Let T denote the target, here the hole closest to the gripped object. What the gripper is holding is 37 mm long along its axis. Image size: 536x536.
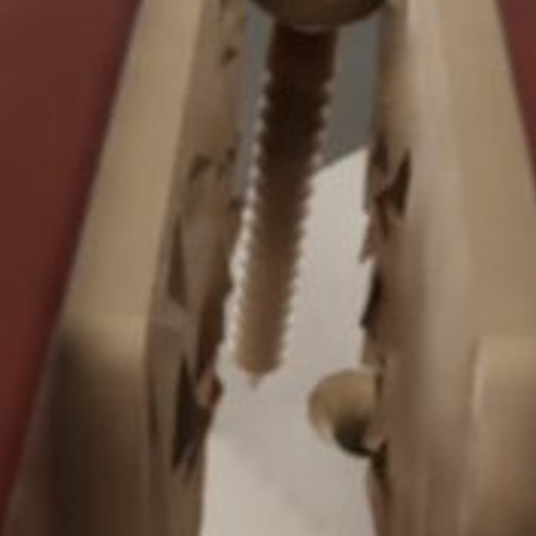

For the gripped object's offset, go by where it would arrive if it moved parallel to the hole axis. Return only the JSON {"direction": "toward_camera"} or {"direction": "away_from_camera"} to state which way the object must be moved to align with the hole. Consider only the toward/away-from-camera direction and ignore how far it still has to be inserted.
{"direction": "away_from_camera"}

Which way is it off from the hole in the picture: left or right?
Left

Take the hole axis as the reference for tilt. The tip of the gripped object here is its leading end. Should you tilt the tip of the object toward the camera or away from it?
toward
